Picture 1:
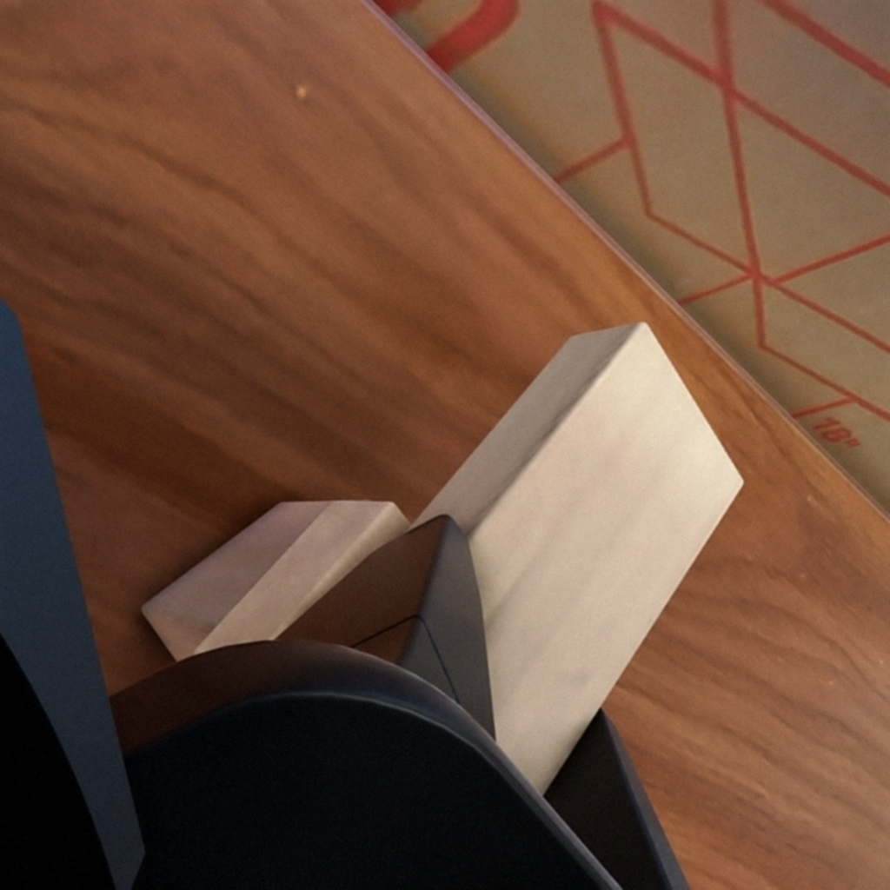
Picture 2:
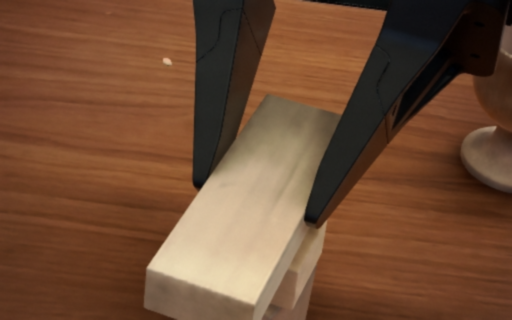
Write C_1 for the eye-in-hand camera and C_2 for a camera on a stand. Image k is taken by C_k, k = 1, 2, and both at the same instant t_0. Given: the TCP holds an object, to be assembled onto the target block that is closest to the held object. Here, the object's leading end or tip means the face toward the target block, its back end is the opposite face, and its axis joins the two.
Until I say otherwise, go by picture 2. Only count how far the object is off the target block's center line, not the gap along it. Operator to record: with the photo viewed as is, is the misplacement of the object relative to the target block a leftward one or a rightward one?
Leftward
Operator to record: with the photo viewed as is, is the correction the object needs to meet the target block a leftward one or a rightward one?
Rightward
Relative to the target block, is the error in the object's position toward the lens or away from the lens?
Toward the lens
